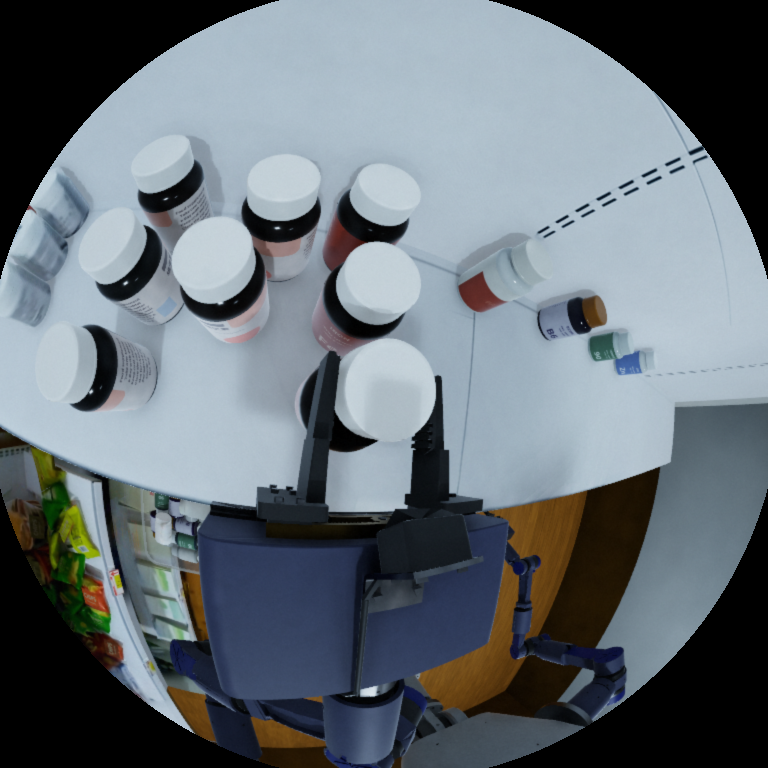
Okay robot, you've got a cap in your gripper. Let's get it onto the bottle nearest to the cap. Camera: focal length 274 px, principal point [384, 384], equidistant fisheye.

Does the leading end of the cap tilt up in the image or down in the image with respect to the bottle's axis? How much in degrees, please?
Up, 0.4°

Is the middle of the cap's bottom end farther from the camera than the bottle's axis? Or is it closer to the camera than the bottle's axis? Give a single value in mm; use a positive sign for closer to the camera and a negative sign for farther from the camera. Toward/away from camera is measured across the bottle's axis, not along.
-7.9

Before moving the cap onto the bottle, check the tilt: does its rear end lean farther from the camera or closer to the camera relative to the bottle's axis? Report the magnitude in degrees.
Farther, 5.1°

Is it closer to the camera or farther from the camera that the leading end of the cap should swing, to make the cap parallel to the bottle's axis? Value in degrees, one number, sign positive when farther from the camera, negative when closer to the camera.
+5.1

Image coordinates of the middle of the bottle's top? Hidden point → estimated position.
[360, 406]

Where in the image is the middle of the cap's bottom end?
[376, 391]

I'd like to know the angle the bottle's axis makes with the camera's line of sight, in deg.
15.8°

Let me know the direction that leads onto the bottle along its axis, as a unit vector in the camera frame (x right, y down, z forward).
[-0.35, 0.06, 0.93]

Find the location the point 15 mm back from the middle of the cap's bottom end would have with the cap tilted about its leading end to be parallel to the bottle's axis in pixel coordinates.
[387, 389]

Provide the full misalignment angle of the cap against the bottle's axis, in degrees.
5.1°
